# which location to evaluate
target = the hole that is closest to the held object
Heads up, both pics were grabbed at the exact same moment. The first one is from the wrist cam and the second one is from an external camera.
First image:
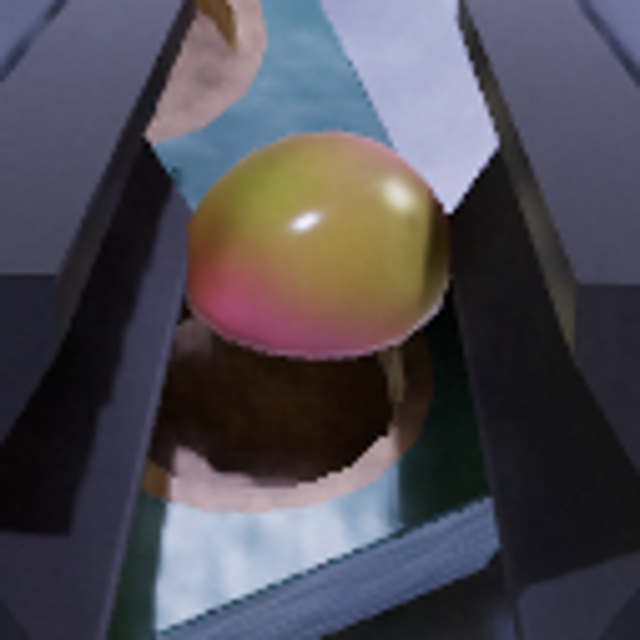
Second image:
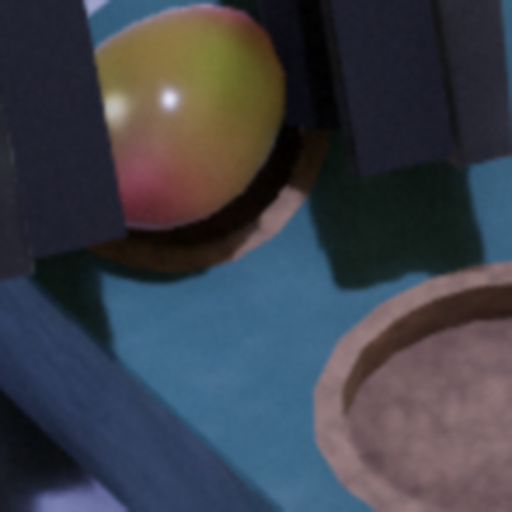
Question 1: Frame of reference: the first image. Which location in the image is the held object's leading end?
(308, 267)
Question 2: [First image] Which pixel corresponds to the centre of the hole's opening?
(264, 382)
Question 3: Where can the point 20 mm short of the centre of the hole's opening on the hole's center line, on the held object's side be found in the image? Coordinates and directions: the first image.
(289, 275)
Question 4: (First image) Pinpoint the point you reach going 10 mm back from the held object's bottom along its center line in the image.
(347, 201)
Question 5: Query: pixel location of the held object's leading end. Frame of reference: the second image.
(173, 125)
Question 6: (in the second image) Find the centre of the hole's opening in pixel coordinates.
(184, 139)
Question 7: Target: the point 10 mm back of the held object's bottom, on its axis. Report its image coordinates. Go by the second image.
(152, 72)
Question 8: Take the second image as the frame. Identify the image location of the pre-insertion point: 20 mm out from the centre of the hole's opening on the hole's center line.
(175, 10)
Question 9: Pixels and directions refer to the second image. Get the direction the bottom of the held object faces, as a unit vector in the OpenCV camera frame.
[0.29, 0.46, 0.84]
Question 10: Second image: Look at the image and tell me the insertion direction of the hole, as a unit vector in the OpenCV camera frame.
[0.15, 0.56, 0.81]
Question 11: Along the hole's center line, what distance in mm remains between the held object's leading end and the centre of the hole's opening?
11.0 mm
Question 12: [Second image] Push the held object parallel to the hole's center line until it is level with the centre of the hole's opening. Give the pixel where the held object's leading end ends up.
(178, 193)
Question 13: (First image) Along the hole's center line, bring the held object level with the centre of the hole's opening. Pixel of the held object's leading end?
(293, 325)
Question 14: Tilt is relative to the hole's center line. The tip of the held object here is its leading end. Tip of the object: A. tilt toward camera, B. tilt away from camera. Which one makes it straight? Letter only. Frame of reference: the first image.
B
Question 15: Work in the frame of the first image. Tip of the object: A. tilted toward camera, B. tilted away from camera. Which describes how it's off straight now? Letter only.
A
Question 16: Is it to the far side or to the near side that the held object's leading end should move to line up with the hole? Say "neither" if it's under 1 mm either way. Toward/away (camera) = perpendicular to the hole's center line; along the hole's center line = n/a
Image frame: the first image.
near side
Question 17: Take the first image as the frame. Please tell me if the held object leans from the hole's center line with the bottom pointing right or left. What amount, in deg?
left, 7.9 degrees
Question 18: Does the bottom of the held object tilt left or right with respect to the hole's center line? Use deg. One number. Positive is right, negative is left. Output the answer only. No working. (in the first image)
-7.9
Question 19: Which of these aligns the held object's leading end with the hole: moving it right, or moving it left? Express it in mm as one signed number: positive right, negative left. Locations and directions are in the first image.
-1.1
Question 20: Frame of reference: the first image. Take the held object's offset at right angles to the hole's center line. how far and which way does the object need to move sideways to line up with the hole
1.1 mm left
